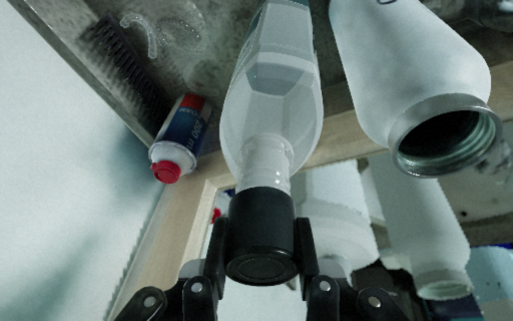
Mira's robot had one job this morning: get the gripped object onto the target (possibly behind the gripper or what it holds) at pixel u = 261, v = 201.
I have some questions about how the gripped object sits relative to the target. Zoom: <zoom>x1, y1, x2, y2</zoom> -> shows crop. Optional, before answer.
<zoom>180, 160, 310, 290</zoom>
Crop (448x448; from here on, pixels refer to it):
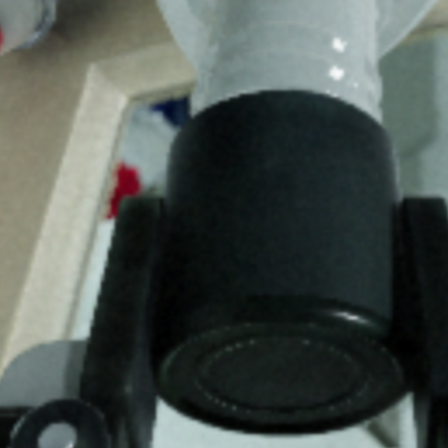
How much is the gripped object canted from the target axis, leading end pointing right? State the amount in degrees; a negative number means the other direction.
-4
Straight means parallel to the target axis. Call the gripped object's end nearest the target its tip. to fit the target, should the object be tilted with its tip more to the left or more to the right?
right
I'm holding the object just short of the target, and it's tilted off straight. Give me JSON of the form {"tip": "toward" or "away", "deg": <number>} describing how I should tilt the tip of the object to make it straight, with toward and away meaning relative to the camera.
{"tip": "toward", "deg": 3}
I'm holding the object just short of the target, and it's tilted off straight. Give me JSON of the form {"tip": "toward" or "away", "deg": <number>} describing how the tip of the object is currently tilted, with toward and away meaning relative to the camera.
{"tip": "away", "deg": 3}
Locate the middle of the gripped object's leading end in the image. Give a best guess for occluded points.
(281, 163)
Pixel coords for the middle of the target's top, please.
(281, 142)
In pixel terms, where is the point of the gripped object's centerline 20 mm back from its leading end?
(281, 260)
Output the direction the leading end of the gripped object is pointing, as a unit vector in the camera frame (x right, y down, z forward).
[0.02, -0.67, 0.74]
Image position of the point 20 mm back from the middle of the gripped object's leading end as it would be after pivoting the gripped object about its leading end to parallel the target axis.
(272, 263)
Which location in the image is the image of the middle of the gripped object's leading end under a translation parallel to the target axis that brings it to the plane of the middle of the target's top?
(284, 140)
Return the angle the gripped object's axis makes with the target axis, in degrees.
5
